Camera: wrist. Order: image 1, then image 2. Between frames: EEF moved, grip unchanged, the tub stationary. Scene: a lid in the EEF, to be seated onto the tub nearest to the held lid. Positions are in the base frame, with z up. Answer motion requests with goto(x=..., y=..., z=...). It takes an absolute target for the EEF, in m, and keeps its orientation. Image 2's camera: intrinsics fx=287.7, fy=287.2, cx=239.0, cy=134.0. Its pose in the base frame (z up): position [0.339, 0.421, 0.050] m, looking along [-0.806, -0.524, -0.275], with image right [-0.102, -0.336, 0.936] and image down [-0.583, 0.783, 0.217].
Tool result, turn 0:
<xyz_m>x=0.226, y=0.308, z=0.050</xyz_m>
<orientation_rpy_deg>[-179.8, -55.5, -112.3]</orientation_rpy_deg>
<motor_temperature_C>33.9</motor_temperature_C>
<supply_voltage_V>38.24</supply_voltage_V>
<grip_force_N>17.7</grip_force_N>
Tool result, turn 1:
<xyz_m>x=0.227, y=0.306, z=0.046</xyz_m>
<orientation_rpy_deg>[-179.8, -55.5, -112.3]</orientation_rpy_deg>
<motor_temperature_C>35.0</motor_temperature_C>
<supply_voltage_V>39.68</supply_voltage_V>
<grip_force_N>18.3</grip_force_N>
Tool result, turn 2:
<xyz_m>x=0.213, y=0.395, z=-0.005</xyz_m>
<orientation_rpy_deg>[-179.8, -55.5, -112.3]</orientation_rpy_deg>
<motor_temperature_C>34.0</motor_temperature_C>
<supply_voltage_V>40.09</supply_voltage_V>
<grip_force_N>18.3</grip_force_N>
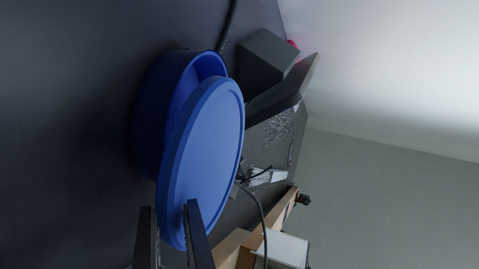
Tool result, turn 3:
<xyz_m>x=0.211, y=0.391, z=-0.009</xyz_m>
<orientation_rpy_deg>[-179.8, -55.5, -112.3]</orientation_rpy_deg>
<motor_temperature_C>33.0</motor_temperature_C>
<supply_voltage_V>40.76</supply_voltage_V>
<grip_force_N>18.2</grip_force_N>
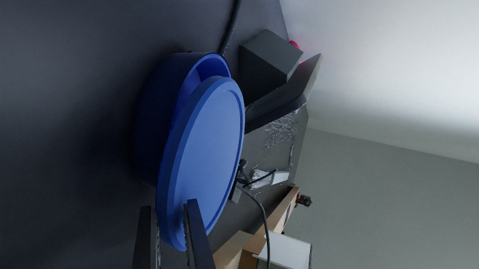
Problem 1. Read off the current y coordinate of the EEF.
0.391 m
